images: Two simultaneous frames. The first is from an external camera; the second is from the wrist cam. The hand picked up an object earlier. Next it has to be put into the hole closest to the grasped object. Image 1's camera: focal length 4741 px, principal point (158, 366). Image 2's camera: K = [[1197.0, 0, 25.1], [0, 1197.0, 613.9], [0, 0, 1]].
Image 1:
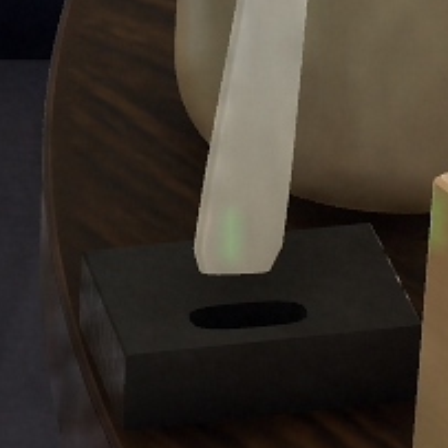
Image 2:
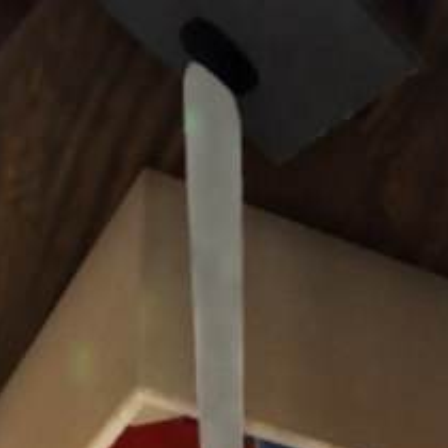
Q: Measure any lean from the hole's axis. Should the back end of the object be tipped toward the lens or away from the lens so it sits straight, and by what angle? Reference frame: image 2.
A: Toward the lens, 4°
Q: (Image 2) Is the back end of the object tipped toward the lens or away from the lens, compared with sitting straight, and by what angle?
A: Away from the lens, 4°
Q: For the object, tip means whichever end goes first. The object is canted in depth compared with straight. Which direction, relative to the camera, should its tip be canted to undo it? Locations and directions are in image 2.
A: Away from the camera
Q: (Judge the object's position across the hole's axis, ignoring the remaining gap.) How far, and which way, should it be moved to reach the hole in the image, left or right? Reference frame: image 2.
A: 1.5 mm right
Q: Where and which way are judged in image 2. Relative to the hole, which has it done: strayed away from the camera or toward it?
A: toward
